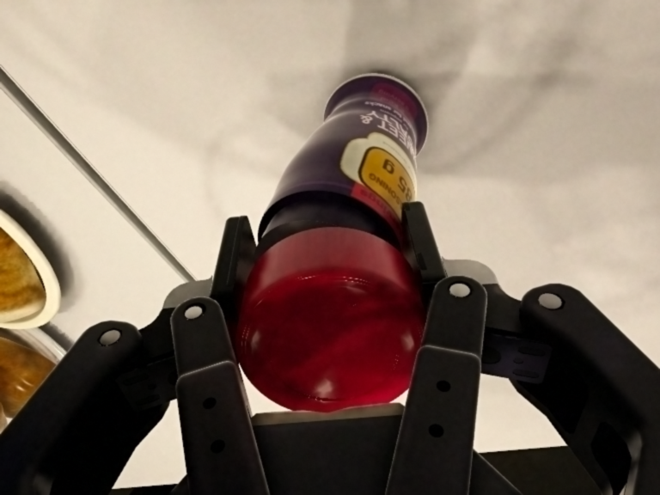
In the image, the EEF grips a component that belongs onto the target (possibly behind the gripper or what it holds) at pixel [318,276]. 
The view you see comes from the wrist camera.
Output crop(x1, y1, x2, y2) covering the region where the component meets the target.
crop(210, 170, 500, 460)
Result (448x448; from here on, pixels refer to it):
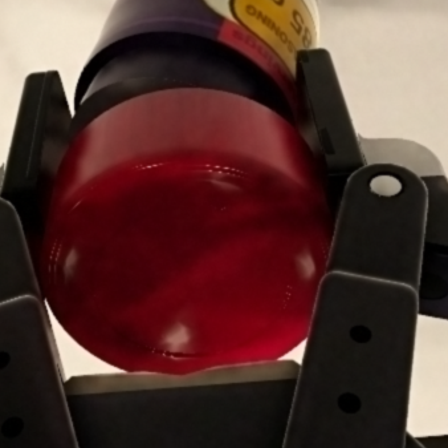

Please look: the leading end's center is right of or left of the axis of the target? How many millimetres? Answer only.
6 mm right

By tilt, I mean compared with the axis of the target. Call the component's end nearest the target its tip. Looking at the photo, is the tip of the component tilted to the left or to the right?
To the left.

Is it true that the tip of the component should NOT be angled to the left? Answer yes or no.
yes

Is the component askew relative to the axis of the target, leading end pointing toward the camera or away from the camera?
Away

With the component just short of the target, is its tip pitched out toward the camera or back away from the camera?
Back away from the camera

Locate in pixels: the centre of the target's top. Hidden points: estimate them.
(168, 164)

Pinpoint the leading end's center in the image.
(188, 206)

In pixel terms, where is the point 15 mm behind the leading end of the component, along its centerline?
(190, 259)

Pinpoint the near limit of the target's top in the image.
(194, 85)

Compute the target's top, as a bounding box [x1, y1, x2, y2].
[68, 79, 273, 237]

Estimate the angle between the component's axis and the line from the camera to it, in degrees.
37

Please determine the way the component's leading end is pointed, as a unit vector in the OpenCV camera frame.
[-0.01, -0.50, 0.86]

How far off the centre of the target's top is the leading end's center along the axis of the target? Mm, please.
10 mm

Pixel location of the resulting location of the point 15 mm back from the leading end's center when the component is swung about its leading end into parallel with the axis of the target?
(169, 267)

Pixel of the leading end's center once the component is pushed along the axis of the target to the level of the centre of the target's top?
(199, 171)
